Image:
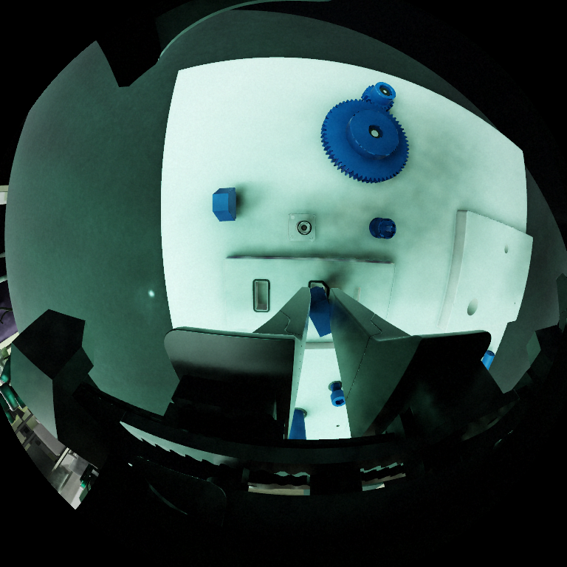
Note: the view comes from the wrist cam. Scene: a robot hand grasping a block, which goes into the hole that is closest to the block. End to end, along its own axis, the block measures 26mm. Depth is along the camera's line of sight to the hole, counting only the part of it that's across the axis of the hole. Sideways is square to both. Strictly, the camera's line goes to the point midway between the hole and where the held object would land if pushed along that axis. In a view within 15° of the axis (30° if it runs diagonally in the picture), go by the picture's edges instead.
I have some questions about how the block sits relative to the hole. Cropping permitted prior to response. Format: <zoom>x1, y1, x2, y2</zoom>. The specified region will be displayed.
<zoom>260, 260, 360, 360</zoom>
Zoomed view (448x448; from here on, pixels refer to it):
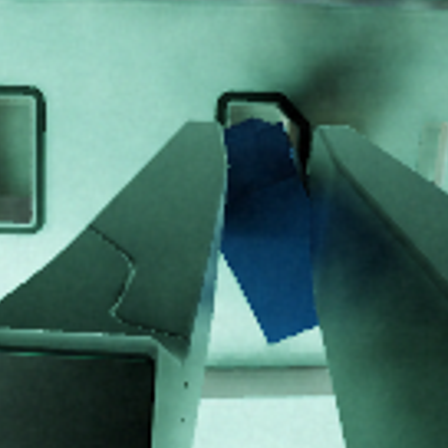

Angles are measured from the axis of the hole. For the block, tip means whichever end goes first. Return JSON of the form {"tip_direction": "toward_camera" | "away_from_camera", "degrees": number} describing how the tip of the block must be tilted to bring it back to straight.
{"tip_direction": "away_from_camera", "degrees": 3.5}

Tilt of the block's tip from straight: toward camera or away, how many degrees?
Toward, 3.5°

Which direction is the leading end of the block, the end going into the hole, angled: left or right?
right

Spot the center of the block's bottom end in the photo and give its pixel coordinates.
(263, 169)

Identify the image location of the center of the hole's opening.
(260, 166)

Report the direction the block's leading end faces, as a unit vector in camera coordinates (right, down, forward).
[0.06, -0.37, 0.93]

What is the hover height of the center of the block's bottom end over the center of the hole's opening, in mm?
3

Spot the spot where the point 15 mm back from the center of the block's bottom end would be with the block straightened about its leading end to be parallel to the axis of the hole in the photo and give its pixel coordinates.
(282, 209)

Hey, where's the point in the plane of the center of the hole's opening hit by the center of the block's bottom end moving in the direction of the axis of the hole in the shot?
(260, 162)
